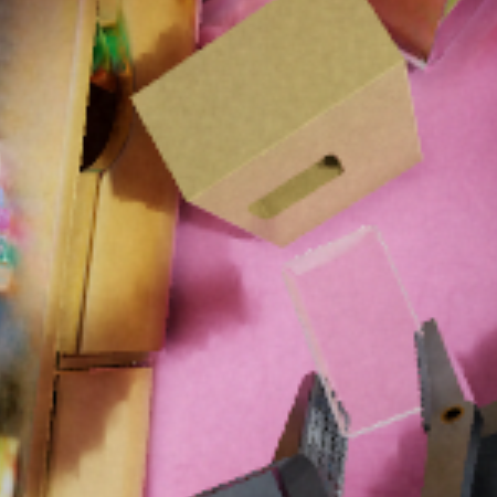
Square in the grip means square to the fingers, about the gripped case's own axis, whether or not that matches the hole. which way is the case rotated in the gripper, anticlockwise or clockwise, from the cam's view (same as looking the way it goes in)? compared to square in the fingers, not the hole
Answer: clockwise
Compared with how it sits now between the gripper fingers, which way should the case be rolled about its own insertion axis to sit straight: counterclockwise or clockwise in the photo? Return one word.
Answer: counterclockwise
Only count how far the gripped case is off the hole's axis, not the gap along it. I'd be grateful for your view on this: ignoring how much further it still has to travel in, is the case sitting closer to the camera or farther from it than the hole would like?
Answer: closer
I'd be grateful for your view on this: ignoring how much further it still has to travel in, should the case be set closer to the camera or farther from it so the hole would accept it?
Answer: farther
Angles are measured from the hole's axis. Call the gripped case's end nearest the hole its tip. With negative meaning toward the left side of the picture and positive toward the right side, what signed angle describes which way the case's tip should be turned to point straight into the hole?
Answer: -8°
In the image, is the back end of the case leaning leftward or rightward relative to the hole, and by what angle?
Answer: Leftward, 8°
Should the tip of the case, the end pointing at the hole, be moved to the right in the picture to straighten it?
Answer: No
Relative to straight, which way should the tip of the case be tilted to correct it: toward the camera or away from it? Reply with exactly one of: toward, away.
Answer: toward
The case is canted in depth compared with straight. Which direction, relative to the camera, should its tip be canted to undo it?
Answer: Toward the camera
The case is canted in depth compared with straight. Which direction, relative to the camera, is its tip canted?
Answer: Away from the camera
